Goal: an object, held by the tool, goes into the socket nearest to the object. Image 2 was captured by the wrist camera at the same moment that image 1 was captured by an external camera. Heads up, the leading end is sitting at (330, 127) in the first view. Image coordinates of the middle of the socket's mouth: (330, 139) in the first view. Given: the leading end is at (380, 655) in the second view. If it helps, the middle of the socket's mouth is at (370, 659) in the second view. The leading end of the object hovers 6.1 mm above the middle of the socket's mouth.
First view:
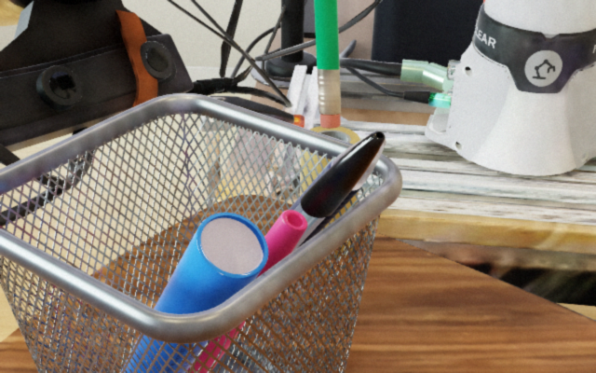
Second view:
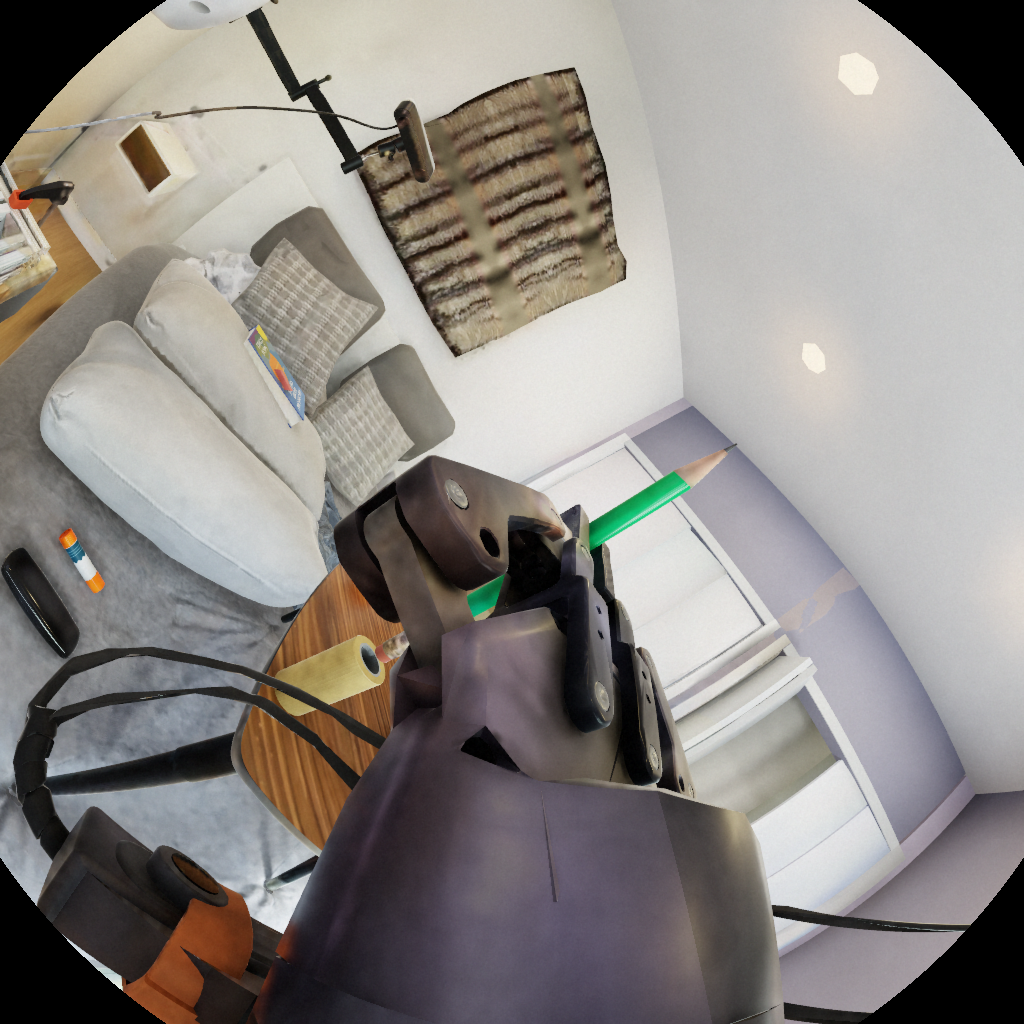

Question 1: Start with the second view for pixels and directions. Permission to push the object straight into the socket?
Not yet. Tilt the object's rear end 4° toward the bottom of the picture and 13° to the far side, pivoting on its leading end. Then slide it straight in.
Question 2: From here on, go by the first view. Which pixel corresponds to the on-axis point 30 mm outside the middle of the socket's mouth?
(331, 76)
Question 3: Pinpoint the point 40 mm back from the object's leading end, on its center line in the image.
(327, 33)
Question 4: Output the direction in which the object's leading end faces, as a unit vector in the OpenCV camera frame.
[0.04, 0.95, 0.32]
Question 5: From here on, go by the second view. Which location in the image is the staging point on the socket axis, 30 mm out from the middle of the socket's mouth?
(421, 636)
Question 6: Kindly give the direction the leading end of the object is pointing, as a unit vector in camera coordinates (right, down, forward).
[-0.82, 0.53, 0.23]
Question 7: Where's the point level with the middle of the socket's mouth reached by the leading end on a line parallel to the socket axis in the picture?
(370, 659)
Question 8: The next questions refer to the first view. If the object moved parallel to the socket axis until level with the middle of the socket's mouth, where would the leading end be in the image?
(330, 139)
